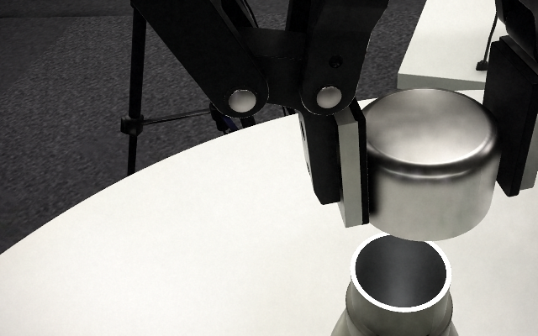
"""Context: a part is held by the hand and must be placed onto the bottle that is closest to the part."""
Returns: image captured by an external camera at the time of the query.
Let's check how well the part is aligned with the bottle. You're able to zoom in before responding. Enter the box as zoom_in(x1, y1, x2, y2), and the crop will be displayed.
zoom_in(208, 6, 538, 336)
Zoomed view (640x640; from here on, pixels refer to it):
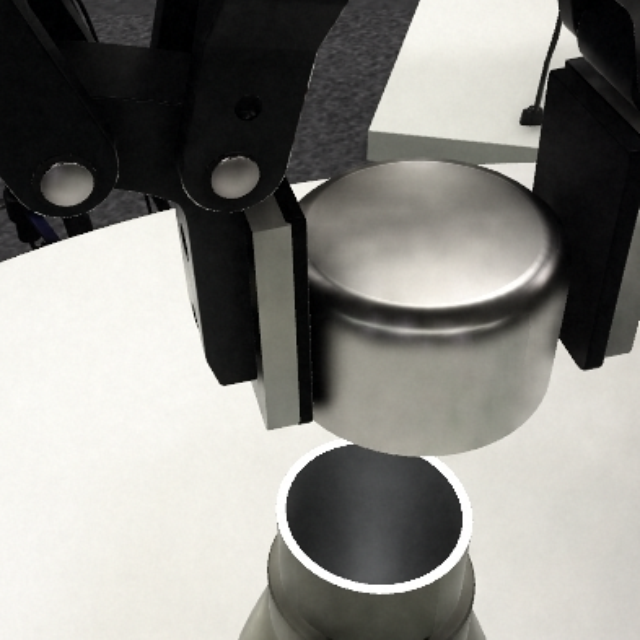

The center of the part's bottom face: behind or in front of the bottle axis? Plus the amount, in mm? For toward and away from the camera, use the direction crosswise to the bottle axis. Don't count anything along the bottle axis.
6.9 mm behind

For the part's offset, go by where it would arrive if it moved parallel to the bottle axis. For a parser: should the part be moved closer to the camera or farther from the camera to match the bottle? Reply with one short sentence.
It should be moved closer to the camera.
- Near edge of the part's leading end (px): (404, 462)
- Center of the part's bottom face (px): (410, 362)
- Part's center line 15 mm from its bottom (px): (415, 289)
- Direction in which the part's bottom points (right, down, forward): [0.15, 0.73, 0.67]

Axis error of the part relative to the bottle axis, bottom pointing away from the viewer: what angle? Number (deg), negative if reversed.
0

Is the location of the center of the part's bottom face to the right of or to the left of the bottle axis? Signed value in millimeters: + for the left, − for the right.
-4.2

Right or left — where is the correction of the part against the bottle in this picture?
Left
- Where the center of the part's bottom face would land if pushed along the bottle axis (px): (400, 479)
